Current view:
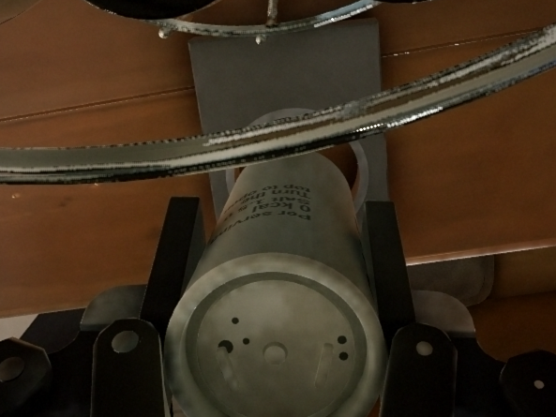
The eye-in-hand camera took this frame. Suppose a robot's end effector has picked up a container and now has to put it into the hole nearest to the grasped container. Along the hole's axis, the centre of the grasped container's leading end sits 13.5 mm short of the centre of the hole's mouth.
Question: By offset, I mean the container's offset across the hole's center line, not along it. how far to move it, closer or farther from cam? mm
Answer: closer, 5.0 mm

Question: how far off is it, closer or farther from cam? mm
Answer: farther, 5.0 mm

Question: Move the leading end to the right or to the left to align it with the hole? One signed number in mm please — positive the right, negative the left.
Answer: 0.7

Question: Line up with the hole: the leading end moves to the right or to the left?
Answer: right

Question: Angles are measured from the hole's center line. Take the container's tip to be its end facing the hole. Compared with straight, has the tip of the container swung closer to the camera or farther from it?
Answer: farther

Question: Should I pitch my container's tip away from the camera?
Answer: No.

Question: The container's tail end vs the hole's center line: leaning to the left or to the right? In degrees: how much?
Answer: right, 0.4°
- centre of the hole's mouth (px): [296, 177]
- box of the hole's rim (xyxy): [234, 116, 359, 234]
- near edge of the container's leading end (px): [298, 146]
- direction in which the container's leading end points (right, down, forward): [0.04, -0.21, 0.98]
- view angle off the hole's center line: 20.7°
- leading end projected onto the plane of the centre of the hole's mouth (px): [293, 189]
